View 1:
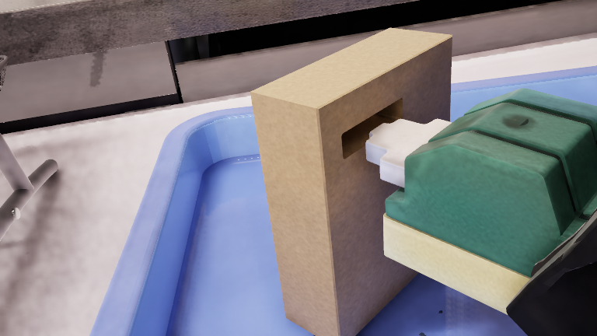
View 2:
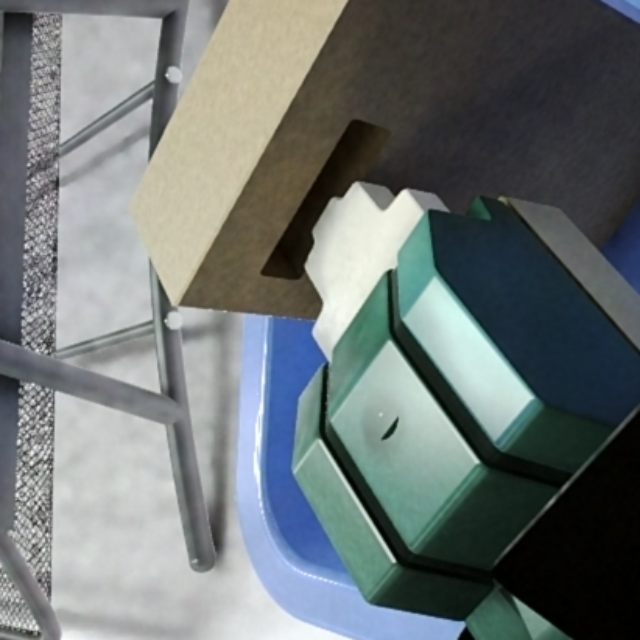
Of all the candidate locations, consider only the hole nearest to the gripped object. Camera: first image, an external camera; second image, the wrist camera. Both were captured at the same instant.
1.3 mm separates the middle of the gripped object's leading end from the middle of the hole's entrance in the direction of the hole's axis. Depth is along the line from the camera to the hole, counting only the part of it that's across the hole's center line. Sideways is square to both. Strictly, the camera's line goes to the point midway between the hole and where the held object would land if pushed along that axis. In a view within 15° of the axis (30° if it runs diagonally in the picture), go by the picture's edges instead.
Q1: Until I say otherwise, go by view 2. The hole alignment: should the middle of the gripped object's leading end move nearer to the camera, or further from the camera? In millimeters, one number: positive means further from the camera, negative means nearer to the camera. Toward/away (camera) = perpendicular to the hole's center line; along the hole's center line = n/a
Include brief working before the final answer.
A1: View 2: leading end at (336, 215), hole at (324, 204)
View 1: leading end at (376, 136), hole at (374, 127)
Let g be the gap along the axis, d the offset away from view 2's camera, and s the offset to the right in view 2
s ≈ 0.8 mm
In view 2 it looks 2.9 mm out along the axis: 0.72 g + 0.69 d = 2.9
In view 1 it looks 2.9 mm across the axis (down is positive): 1.0 d + 0.05 s = 2.9
Solving: g = 1.3 mm, d = 2.9 mm
=> -2.9

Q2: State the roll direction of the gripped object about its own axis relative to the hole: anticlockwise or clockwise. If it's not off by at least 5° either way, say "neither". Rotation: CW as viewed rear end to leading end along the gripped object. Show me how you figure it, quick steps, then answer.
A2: Across its leading end, its midline runs from (324, 235) to (348, 196)
Matched to the hole, that would run from (324, 235) to (349, 196)
So it's rolled about 1° anticlockwise
=> neither

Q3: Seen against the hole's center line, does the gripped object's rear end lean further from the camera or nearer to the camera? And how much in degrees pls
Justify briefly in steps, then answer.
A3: Leading end at (336, 215)
50 mm back along its center line: (484, 426)
If it were straight, that would be at (479, 422)
The difference has a component of 6.1 px further from the camera
At about 3.01 px/mm, that's 6.1 / 3.01 = 2.0 mm
Its rear end leans asin(2.0 / 50) = 2° that way, so its leading end points nearer to the camera
=> further, 2°

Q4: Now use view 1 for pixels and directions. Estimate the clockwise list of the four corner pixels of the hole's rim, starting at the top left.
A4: (341, 134), (402, 97), (403, 120), (343, 160)

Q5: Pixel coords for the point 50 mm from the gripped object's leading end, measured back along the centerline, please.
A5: (519, 182)

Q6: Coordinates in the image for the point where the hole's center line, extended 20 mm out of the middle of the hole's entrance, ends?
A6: (425, 140)

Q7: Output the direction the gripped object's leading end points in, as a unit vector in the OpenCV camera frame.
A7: [-0.72, -0.30, 0.62]

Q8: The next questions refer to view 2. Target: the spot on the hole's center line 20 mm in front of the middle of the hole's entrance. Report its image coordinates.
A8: (373, 277)

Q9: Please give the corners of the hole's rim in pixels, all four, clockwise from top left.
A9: (352, 117), (393, 130), (299, 280), (258, 275)

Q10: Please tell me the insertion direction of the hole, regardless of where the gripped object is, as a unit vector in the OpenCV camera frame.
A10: [-0.48, -0.66, 0.57]

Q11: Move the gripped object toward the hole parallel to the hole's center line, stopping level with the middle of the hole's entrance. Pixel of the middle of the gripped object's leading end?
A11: (333, 211)

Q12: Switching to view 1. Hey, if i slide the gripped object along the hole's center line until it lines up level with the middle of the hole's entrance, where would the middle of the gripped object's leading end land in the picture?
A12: (373, 135)

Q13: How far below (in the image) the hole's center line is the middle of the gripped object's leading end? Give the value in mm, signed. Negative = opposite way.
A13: +2.9

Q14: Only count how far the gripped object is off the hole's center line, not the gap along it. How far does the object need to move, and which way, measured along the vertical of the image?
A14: 2.9 mm toward the top
